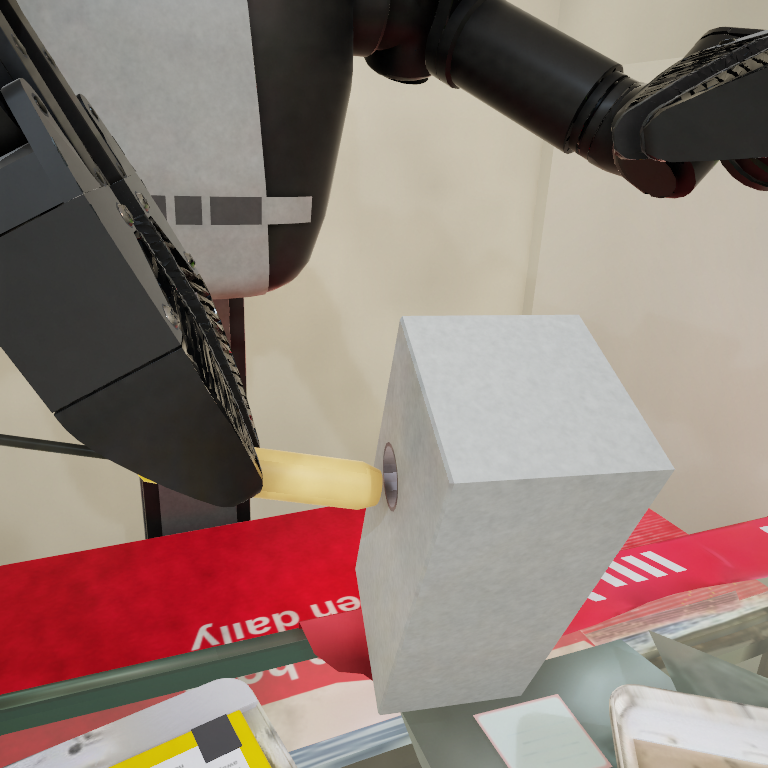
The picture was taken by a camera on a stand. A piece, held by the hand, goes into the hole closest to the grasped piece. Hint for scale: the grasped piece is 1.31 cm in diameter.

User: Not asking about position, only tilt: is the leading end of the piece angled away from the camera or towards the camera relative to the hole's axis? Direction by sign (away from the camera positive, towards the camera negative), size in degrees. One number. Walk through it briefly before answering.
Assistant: If it were straight, the piece would be seen about 79° from end-on
It's seen about 73° from end-on
Its tail end leans 79 - 73 = 6° towards the camera, so its leading end points away from the camera
So: 6

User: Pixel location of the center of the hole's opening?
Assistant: (390, 476)

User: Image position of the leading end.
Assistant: (376, 487)

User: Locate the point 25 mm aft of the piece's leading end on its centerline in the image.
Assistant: (287, 476)

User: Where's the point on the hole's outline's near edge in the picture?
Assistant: (396, 475)

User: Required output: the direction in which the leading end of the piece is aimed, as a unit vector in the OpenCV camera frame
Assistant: [0.94, 0.17, 0.29]

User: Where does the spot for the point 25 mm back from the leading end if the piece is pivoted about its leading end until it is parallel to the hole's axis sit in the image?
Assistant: (285, 493)

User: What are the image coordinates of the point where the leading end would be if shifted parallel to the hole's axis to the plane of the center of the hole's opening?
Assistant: (389, 486)

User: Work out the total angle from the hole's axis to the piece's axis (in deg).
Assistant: 12
